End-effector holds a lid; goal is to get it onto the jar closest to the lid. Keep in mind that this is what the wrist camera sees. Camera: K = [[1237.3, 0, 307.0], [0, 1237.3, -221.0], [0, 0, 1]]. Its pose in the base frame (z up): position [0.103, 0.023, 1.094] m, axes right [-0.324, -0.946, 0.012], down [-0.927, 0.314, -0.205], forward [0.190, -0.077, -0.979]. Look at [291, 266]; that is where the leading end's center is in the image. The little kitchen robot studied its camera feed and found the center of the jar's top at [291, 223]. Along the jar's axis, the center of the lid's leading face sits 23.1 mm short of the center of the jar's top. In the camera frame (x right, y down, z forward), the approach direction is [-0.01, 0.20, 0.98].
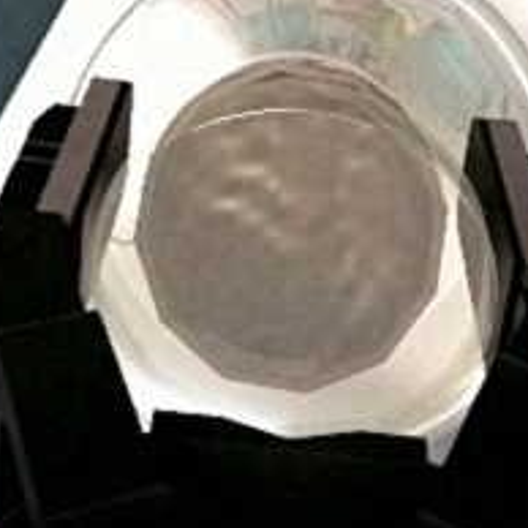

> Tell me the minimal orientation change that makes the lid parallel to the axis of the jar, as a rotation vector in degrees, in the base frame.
[8, 21, 0]

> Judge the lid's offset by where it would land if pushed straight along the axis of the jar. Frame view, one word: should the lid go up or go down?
up

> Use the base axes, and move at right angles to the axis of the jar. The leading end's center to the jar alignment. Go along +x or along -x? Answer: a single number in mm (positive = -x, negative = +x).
-2.5

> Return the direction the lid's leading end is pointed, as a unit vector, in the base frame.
[0.36, -0.14, -0.92]

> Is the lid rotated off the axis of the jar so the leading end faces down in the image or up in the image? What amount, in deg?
23° up

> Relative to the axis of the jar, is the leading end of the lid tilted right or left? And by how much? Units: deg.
1° right

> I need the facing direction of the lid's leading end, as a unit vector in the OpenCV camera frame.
[0.00, -0.19, 0.98]

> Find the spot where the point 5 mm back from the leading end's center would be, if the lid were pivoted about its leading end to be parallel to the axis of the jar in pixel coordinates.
[291, 272]

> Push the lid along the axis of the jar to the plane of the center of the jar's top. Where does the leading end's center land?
[291, 241]

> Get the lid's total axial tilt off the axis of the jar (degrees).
23
